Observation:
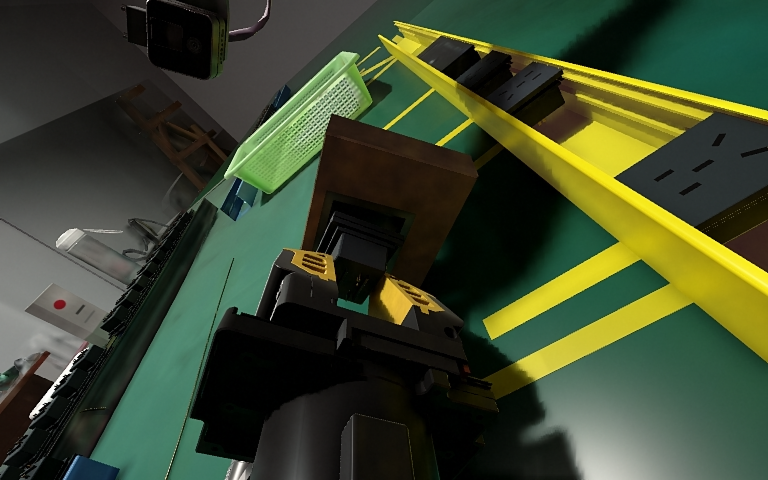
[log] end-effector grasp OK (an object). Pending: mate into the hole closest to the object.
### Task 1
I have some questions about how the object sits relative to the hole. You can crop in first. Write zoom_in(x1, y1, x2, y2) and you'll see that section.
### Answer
zoom_in(270, 130, 460, 320)
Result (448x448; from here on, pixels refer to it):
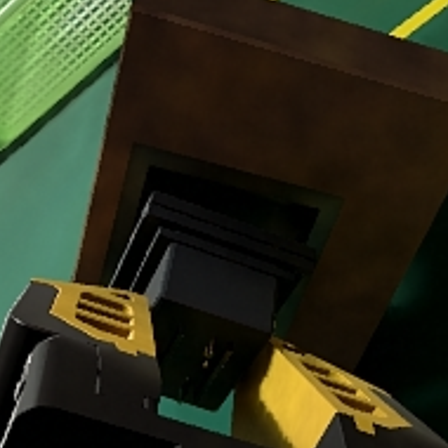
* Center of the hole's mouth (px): (212, 257)
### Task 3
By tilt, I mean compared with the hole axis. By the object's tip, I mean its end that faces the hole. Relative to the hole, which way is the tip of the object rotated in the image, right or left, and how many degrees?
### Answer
Right, 3 degrees
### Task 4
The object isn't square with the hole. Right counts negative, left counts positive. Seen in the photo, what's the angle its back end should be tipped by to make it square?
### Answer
-3°
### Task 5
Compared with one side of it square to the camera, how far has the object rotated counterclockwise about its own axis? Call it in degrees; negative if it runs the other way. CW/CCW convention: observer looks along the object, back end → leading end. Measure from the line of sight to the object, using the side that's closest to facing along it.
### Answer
-14
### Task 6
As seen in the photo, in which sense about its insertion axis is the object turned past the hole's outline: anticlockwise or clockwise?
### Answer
clockwise
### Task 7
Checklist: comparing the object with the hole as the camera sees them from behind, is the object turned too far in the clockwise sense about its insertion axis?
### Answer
Yes
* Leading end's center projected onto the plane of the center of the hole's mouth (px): (207, 252)
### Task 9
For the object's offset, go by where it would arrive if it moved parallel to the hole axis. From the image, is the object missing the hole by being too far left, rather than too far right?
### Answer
Yes
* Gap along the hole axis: 9.3 mm
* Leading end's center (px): (205, 273)
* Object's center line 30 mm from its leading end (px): (188, 367)
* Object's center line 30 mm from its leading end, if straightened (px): (196, 355)
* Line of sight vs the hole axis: 39 degrees
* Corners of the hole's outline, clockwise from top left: (149, 164), (320, 209), (267, 335), (113, 300)
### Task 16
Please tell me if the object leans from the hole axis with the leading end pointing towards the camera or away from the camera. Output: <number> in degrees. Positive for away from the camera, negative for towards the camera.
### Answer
-9
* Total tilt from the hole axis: 9 degrees
